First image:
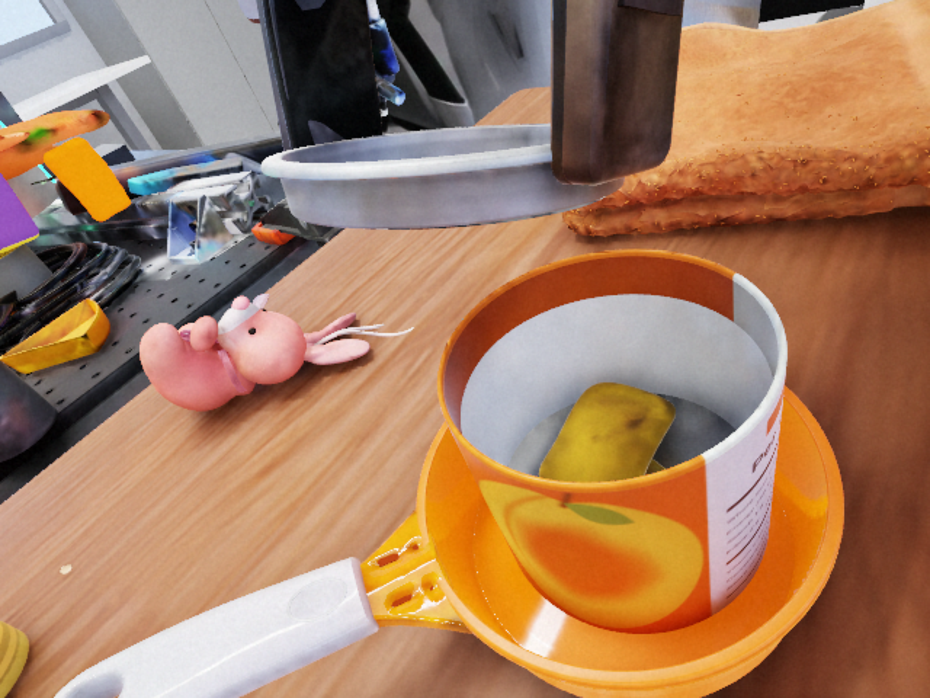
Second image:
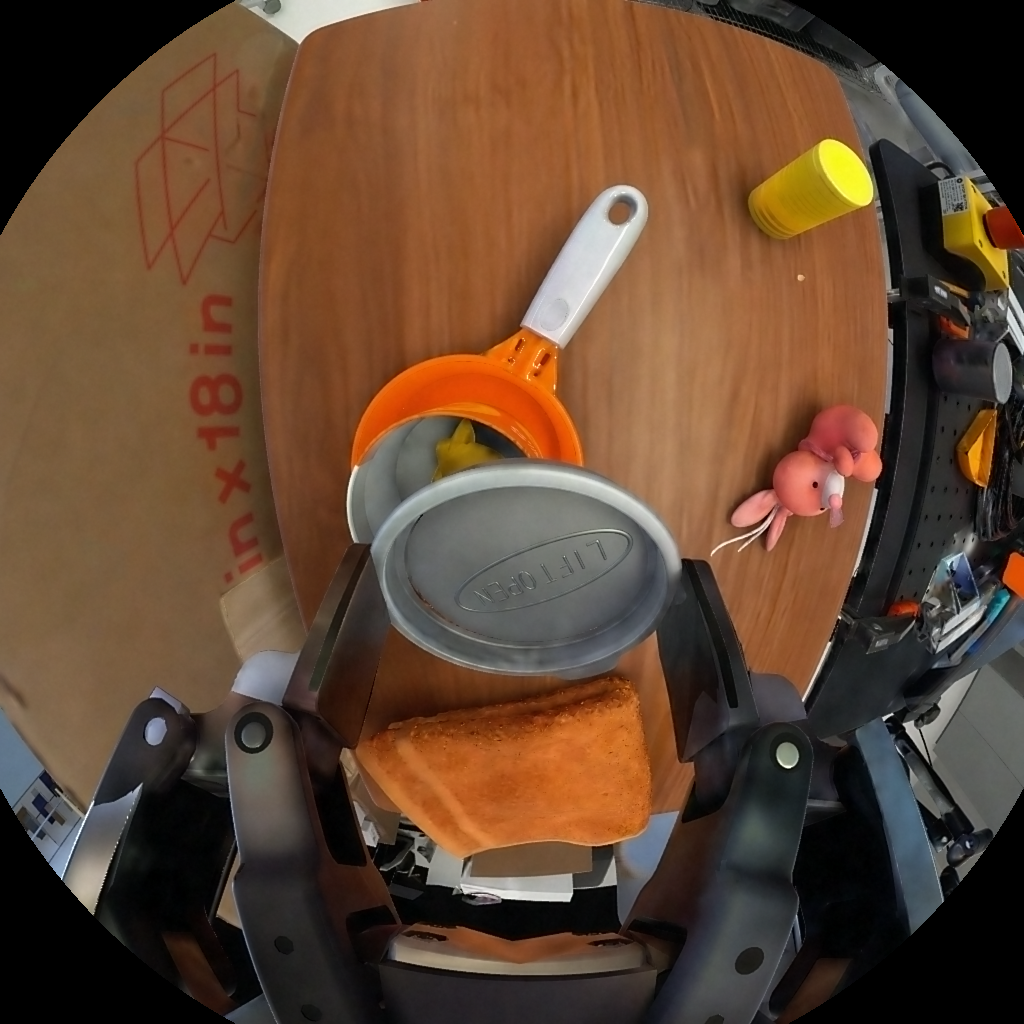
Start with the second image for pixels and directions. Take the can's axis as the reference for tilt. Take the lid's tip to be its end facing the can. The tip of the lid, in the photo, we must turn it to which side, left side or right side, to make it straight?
right

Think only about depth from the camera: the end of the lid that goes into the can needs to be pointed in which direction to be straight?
Away from the camera

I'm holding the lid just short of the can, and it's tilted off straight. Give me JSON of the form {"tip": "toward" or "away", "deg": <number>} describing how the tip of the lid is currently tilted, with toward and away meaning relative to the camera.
{"tip": "toward", "deg": 20}

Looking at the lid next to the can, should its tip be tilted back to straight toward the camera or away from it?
Its tip should be tilted back away from the camera.

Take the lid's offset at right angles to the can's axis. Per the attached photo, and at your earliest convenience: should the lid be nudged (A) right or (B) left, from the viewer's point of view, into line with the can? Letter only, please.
B

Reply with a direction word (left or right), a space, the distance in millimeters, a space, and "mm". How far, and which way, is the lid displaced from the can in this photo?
right 23.6 mm
